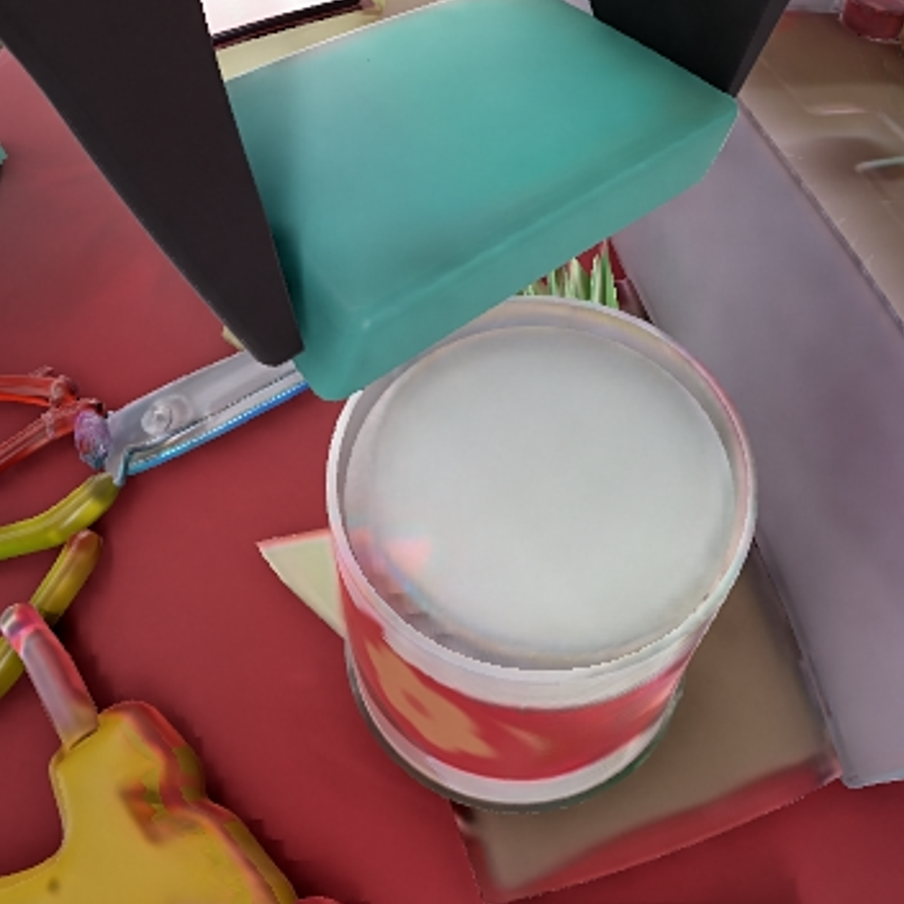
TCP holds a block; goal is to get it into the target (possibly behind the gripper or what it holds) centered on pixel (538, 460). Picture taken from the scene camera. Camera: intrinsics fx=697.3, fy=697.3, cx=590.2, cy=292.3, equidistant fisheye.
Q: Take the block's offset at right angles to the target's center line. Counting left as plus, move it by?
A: -9.7 mm

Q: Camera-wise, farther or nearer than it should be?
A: Farther

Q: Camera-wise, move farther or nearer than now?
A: Nearer

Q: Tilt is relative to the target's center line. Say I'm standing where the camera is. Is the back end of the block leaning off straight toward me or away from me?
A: Toward

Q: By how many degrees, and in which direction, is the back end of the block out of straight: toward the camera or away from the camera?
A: 2°, toward the camera
